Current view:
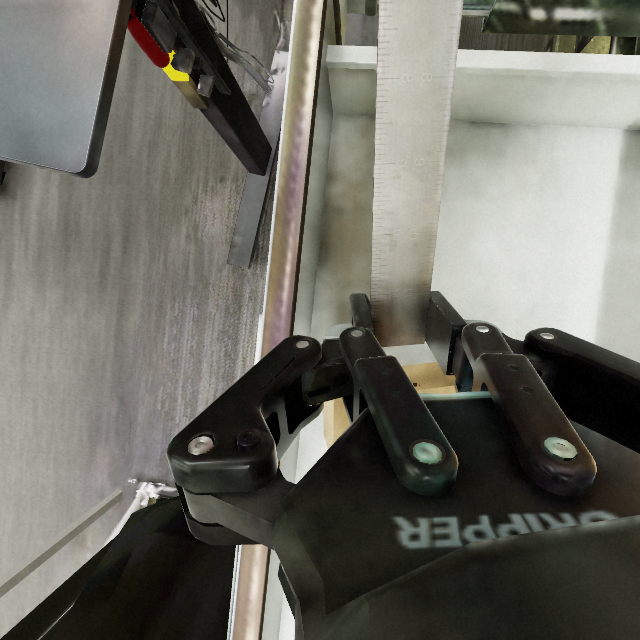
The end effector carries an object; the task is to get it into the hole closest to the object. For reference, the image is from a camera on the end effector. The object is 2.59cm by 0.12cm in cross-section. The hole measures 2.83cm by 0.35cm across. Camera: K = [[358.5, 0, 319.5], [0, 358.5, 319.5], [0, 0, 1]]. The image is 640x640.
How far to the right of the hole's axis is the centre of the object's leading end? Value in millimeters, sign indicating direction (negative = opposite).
-0.2

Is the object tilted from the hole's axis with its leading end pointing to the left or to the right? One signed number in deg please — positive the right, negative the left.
1

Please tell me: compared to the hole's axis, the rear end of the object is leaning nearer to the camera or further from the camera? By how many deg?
Nearer, 5 deg

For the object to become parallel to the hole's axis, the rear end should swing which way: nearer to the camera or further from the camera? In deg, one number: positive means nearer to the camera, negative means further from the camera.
-5

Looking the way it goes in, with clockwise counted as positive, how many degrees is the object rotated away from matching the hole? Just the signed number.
+6

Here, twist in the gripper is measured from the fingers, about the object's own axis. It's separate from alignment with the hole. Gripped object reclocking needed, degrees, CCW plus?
-5°

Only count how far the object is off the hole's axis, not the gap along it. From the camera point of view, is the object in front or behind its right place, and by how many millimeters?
In front, 10.8 mm

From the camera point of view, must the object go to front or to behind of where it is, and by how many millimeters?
To behind, 10.8 mm
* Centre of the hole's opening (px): (393, 387)
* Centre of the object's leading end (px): (396, 345)
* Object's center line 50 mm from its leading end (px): (404, 237)
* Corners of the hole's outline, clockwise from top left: (366, 388), (417, 382), (420, 386), (368, 392)
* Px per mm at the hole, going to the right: 2.0
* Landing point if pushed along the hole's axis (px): (392, 399)
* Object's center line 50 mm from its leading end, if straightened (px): (405, 235)
